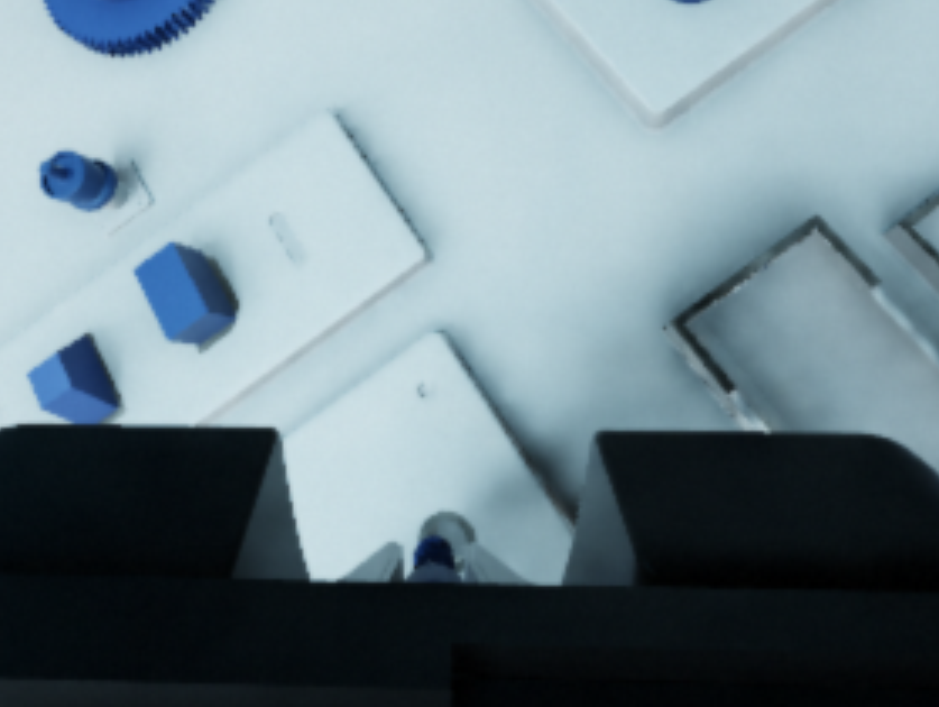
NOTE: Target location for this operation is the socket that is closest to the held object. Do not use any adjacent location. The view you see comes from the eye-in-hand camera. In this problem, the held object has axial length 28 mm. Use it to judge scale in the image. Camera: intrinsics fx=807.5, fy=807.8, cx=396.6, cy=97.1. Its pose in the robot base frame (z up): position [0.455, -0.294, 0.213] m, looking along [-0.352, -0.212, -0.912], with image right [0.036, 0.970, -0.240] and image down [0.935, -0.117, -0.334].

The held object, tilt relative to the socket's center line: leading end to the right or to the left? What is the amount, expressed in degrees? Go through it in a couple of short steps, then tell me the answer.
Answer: Leading end at x=433, y=557
10 mm back along its center line: x=433, y=577
If it were straight, that would be at x=423, y=566
The difference has a component of 9.6 px to the right
At about 5.13 px/mm, that's 9.6 / 5.13 = 1.9 mm
Its back end leans asin(1.9 / 10) = 11° that way, so its leading end points to the left
=> left, 11°
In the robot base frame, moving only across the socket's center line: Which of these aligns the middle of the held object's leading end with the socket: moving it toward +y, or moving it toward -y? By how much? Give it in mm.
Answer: 0.0 mm
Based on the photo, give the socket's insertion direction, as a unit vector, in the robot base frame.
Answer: [0.00, 0.00, -1.00]
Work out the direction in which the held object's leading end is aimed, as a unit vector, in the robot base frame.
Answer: [-0.18, -0.18, -0.97]
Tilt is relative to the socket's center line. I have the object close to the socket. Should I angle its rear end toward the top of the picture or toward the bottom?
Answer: Top
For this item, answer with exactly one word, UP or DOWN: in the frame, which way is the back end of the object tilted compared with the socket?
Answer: DOWN
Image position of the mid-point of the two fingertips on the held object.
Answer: x=430, y=563
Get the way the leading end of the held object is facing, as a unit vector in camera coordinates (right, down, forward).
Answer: [0.05, 0.17, 0.98]
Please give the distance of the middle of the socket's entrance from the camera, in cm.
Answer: 20.3 cm
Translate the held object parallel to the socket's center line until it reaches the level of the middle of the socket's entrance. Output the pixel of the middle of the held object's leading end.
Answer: x=447, y=544
